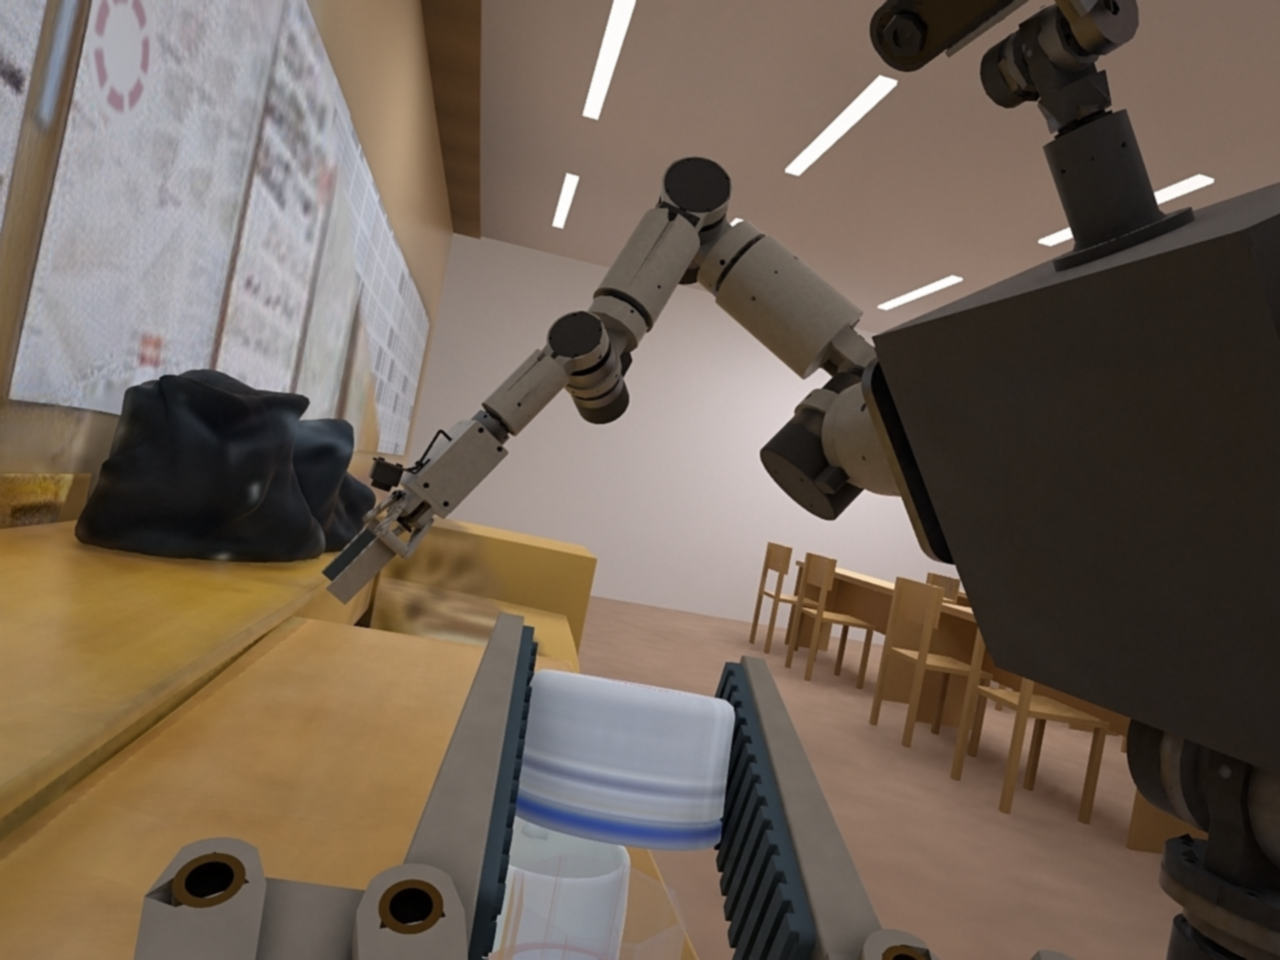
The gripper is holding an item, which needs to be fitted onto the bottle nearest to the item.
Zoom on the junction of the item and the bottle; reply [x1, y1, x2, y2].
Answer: [410, 530, 840, 960]
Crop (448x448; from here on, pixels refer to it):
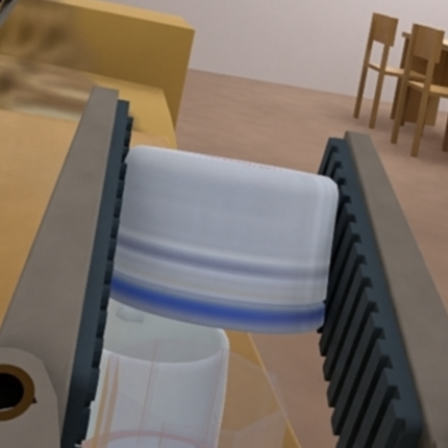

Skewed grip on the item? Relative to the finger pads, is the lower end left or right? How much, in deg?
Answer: 0°

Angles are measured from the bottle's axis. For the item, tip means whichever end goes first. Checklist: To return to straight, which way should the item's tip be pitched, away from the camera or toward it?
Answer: The tip should be pitched 12° away from the camera.

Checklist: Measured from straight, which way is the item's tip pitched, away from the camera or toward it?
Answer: The tip is pitched 12° toward the camera.

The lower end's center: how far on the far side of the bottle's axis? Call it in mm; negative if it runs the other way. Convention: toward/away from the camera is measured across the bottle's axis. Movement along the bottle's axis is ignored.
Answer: 0

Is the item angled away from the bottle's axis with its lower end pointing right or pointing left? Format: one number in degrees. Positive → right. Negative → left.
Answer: 2
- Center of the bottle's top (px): x=195, y=382
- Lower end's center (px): x=210, y=303
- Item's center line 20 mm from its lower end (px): x=232, y=166
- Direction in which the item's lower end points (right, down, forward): [-0.16, 0.96, -0.22]
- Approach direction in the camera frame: [-0.19, 0.98, -0.02]

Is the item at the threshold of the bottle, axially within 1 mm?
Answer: No
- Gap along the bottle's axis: 12 mm
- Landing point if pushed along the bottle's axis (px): x=195, y=382
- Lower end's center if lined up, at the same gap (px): x=210, y=302
